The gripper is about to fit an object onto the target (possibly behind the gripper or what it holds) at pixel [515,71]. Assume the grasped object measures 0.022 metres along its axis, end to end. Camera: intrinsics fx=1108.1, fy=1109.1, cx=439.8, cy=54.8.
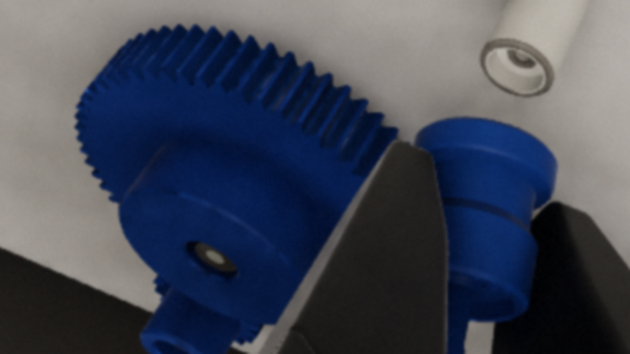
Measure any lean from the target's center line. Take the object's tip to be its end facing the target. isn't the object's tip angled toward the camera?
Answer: yes
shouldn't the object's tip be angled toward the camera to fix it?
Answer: no
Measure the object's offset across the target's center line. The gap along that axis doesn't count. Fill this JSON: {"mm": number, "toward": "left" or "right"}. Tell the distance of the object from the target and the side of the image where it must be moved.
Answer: {"mm": 1.0, "toward": "left"}
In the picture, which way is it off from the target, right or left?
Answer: right
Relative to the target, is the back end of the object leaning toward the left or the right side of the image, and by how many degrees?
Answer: Toward the right side, 13 degrees
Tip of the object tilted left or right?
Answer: Left
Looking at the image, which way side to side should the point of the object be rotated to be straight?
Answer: Right
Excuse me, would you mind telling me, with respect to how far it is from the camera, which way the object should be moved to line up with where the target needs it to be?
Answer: Farther from the camera
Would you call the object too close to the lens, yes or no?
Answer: Yes
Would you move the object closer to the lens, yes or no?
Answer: No
